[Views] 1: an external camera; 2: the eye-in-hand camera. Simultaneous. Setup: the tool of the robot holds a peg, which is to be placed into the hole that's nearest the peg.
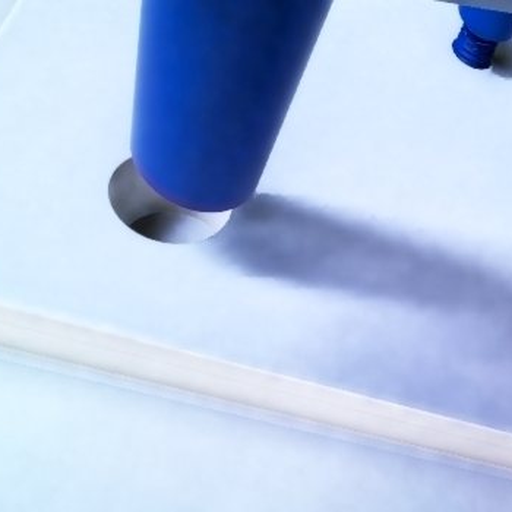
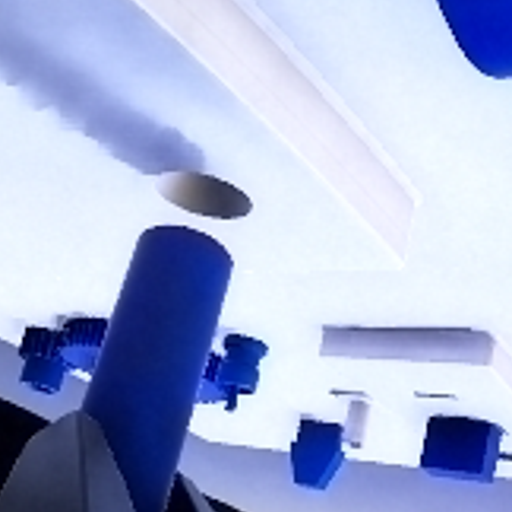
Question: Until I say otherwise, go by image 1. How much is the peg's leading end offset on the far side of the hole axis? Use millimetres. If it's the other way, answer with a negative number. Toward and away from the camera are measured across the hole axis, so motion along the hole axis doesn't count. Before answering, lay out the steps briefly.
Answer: Image 1: leading end at (197, 158), hole at (171, 195)
Image 2: leading end at (185, 252), hole at (203, 196)
Let g be the gap along the axis, d the offset away from image 1's camera, and s the offset to the right in image 1
s ≈ 3.3 mm
In image 1 it looks 4.8 mm out along the axis: 0.66 g + 0.75 d - 0.02 s = 4.8
In image 2 it looks 9.2 mm out along the axis: 0.91 g + 0.35 d - 0.22 s = 9.2
Solving: g = 12.7 mm, d = -4.7 mm
Answer: -4.7

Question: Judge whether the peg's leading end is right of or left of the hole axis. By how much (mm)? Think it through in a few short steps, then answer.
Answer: Leading end at (197, 158), hole at (171, 195)
Gap along the axis ≈ 12.6 mm
Pushed straight in, it lands at (196, 222)
Its miss has a component of 24.2 px right
Scale that way ≈ 7.28 px/mm
Offset = 24.2 / 7.28 = 3.3 mm
Answer: right, 3.3 mm

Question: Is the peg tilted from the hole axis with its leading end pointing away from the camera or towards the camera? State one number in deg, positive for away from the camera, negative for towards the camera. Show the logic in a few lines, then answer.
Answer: Leading end at (197, 158)
20 mm back along its center line: (227, 35)
If it were straight, that would be at (200, 6)
The difference has a component of 20.1 px towards the camera
At about 7.04 px/mm, that's 20.1 / 7.04 = 2.9 mm
Its tail end leans asin(2.9 / 20) = 8° that way, so its leading end points away from the camera
Answer: 8
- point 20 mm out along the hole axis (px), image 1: (167, 77)
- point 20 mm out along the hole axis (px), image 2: (174, 306)
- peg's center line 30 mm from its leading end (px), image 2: (132, 424)
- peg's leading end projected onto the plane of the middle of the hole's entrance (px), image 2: (204, 182)
